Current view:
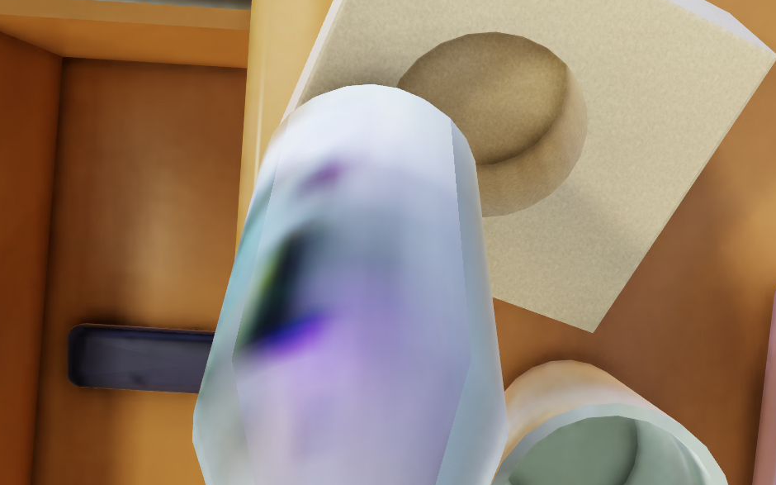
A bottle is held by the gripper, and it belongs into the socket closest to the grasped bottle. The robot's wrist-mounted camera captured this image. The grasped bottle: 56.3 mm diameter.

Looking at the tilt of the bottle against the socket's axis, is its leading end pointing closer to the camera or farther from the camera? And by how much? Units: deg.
5 deg closer
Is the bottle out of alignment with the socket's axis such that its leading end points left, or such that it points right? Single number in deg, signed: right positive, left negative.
1
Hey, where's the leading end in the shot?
(371, 167)
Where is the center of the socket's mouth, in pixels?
(487, 129)
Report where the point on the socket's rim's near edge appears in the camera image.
(482, 31)
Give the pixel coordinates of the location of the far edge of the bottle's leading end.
(381, 242)
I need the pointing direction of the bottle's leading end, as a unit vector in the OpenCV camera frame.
[-0.09, -0.54, 0.84]
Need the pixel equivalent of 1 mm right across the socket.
3.4
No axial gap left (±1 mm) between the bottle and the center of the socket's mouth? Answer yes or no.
no
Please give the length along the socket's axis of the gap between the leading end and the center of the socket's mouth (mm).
20
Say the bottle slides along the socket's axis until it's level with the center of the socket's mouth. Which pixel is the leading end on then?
(373, 136)
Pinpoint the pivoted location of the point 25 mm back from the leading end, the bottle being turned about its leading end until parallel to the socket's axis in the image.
(368, 213)
